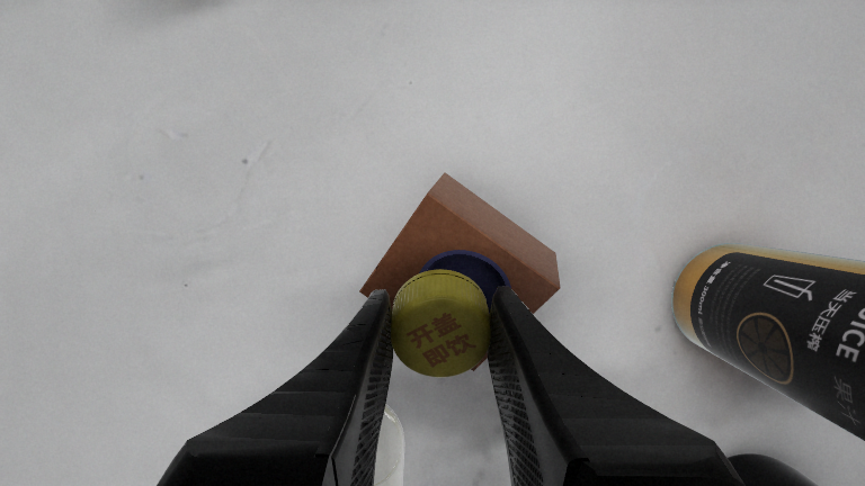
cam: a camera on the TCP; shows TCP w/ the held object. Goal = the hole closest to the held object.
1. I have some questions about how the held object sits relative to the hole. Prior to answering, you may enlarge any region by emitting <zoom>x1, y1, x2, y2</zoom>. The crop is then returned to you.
<zoom>310, 160, 540, 390</zoom>
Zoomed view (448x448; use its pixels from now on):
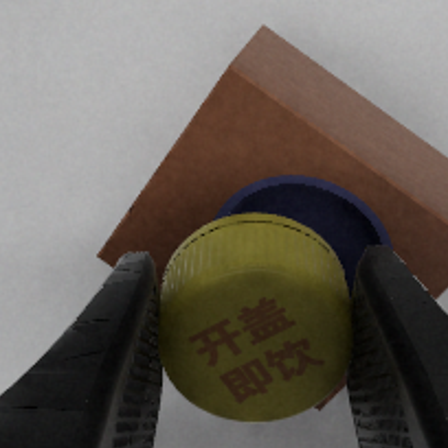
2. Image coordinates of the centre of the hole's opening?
(298, 260)
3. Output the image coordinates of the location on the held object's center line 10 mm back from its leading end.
(255, 328)
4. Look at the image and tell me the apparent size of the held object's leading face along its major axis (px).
184
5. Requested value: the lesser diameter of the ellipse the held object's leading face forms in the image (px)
154
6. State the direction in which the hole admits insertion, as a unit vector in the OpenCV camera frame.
[0.22, -0.40, 0.89]
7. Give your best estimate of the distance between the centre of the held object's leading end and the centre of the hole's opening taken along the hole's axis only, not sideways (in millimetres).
15.5
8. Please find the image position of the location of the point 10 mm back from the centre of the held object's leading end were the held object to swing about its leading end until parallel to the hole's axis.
(241, 328)
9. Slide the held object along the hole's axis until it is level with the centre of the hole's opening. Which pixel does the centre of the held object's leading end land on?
(271, 247)
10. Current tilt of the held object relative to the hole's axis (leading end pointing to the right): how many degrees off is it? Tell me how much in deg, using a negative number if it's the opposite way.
-12.3
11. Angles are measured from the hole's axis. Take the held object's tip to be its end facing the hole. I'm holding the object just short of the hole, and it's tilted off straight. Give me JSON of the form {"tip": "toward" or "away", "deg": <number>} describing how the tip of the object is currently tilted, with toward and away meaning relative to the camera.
{"tip": "away", "deg": 3.6}
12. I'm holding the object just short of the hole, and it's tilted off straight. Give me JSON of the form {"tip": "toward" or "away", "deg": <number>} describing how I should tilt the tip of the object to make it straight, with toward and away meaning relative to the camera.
{"tip": "toward", "deg": 3.6}
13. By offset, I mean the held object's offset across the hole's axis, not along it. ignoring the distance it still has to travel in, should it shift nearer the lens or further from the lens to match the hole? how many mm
further from the lens, 0.8 mm
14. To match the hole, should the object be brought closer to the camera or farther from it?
Farther
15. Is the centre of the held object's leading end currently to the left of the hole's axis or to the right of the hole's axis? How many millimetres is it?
5.5 mm left
